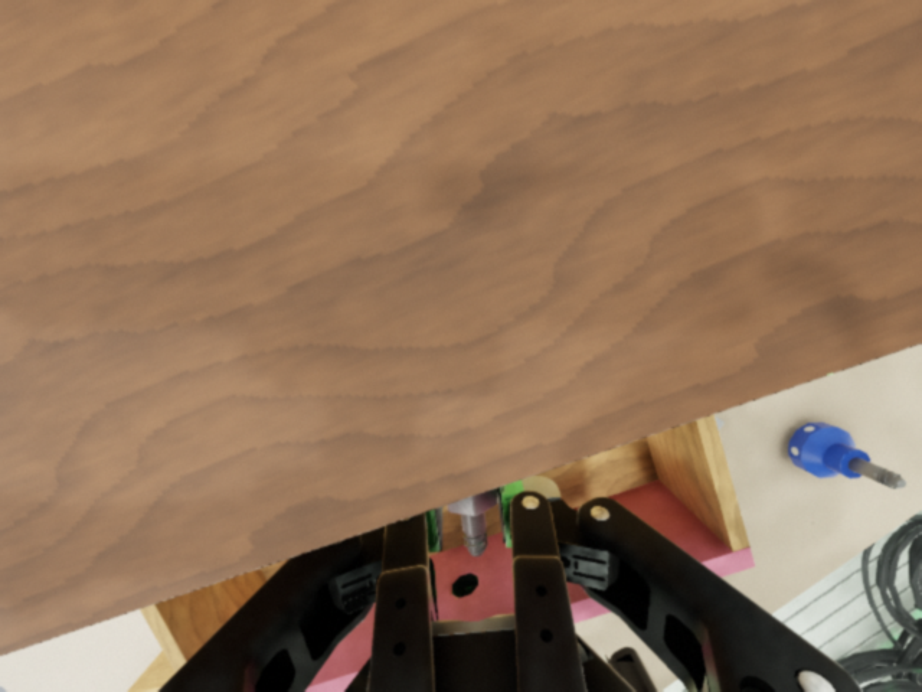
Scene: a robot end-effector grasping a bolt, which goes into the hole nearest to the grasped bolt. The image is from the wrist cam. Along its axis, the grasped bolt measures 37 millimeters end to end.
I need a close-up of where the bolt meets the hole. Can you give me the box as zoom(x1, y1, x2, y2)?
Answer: zoom(410, 450, 570, 610)
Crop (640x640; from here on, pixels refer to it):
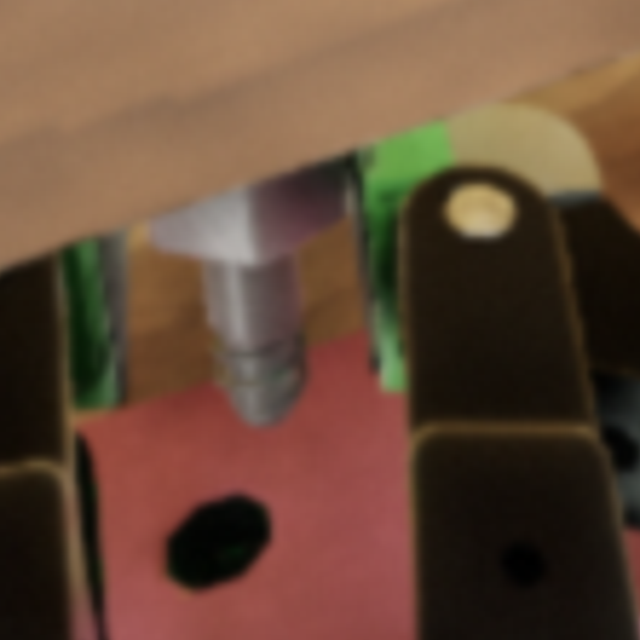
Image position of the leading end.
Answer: [266, 411]
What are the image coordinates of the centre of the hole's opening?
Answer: [215, 534]
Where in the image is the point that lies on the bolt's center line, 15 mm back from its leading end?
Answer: [251, 278]
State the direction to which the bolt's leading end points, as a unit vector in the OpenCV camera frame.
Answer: [0.11, 0.98, 0.16]
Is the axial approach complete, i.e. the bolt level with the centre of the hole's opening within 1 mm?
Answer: No
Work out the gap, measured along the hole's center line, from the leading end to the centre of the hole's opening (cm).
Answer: 0.90
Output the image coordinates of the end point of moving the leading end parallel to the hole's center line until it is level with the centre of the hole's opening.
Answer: [295, 484]
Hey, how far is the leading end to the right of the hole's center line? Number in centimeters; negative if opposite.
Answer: 0.95
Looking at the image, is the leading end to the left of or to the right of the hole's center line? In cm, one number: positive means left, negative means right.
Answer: -0.95
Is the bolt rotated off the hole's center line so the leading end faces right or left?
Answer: Left
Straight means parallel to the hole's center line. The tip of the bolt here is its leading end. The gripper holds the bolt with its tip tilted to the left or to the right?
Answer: The tip is tilted to the left.
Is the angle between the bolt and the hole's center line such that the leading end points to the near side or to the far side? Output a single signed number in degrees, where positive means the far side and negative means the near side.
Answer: 4
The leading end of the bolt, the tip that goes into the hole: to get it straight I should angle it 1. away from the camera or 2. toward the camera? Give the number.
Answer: 2
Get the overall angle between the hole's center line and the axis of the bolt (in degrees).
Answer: 14
